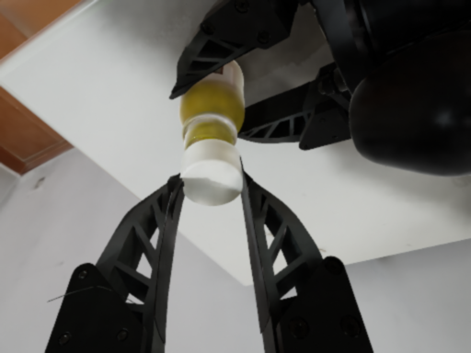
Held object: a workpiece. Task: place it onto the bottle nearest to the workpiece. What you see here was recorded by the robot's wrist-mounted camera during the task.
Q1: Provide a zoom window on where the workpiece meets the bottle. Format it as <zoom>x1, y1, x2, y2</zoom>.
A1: <zoom>150, 120, 250, 220</zoom>
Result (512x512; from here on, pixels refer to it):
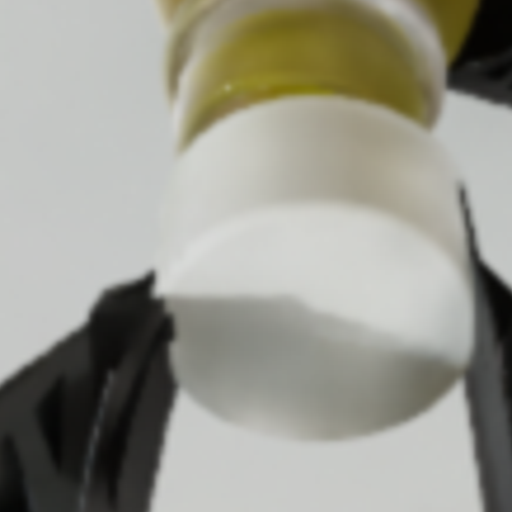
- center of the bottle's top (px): (302, 175)
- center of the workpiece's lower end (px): (318, 220)
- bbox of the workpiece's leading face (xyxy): [162, 92, 471, 332]
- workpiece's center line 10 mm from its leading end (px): (318, 288)
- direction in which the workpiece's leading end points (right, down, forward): [-0.06, -0.68, 0.73]
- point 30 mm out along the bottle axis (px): (281, 395)
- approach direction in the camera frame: [0.00, -0.73, 0.68]
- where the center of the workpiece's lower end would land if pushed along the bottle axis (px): (323, 156)
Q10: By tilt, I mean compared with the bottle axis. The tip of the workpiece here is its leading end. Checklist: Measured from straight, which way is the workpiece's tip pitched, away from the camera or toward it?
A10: The tip is pitched 5° away from the camera.
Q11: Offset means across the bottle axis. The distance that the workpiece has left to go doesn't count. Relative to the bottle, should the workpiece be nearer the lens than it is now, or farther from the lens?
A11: Farther
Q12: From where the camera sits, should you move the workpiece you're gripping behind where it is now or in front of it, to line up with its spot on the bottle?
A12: Behind
